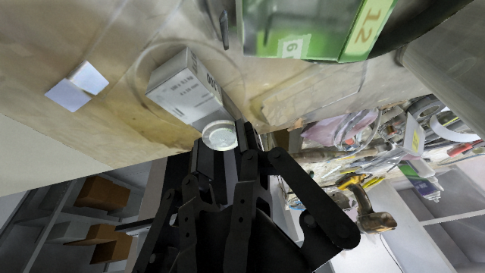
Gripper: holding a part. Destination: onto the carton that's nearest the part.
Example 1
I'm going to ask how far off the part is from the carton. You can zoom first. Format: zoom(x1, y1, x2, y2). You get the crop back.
zoom(150, 60, 280, 190)
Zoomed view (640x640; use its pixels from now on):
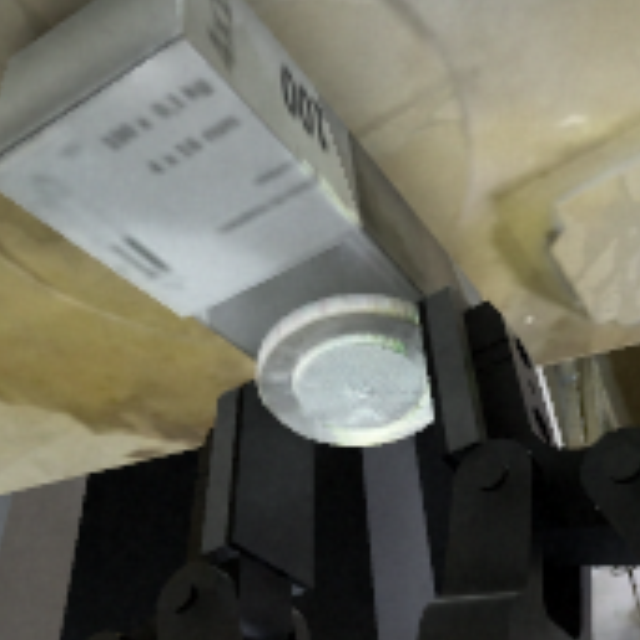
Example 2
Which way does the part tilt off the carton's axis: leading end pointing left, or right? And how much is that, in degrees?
1.6° right
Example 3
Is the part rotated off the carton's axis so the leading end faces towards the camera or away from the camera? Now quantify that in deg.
4.7° away
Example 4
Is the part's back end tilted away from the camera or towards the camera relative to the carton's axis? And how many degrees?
4.7° towards
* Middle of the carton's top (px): [361, 351]
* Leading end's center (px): [359, 366]
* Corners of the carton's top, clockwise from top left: [181, 310], [354, 215], [508, 385], [367, 447]
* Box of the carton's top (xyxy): [181, 215, 508, 447]
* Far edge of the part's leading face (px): [365, 429]
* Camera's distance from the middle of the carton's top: 16.0 cm
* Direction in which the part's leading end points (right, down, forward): [-0.12, -0.73, 0.67]
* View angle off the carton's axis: 49.8°
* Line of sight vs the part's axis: 46.2°
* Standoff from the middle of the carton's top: 7 mm
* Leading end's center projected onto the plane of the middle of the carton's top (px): [357, 339]
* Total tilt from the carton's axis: 5.0°
